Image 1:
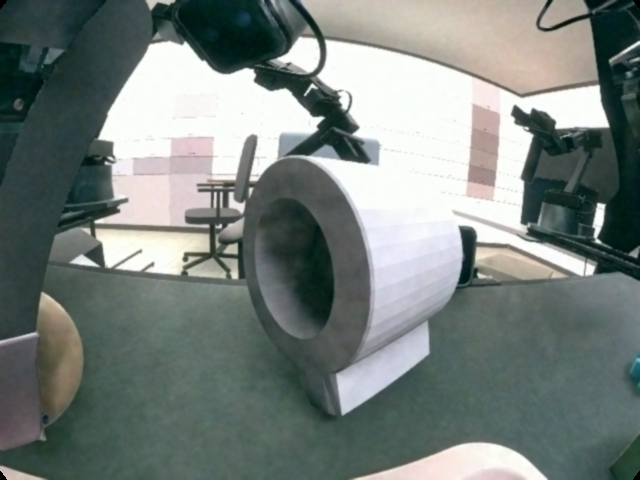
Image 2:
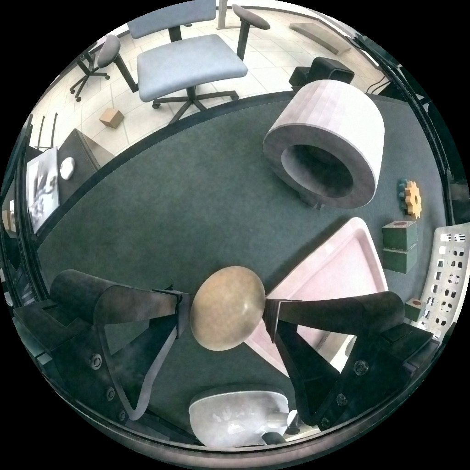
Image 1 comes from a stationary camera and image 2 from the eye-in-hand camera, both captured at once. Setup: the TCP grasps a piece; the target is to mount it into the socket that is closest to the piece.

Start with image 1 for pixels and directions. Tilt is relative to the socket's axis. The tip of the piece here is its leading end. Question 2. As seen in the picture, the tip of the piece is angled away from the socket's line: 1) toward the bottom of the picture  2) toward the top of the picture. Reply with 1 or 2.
2

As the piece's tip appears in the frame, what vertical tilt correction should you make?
Tip tilted down

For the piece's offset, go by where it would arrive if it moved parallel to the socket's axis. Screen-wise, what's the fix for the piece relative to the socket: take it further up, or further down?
Take it further up on the screen.

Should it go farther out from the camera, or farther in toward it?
Farther in toward the camera, 8 mm.

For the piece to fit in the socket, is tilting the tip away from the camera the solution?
No

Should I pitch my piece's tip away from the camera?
No.
